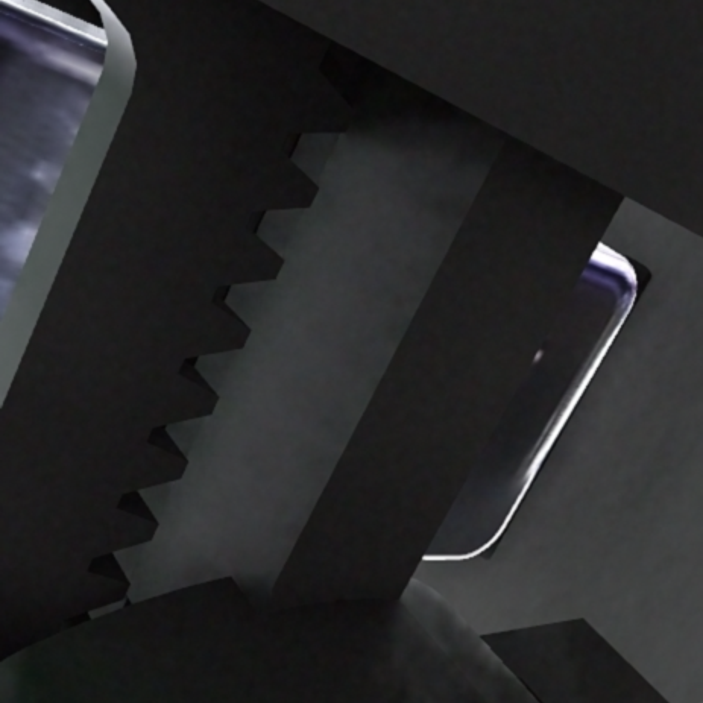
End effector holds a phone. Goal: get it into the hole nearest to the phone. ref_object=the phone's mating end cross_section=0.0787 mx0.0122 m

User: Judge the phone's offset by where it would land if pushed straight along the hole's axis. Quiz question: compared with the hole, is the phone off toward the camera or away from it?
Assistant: Toward it
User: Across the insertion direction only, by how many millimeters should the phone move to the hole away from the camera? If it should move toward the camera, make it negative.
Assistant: +2 mm
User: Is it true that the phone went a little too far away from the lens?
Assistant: No
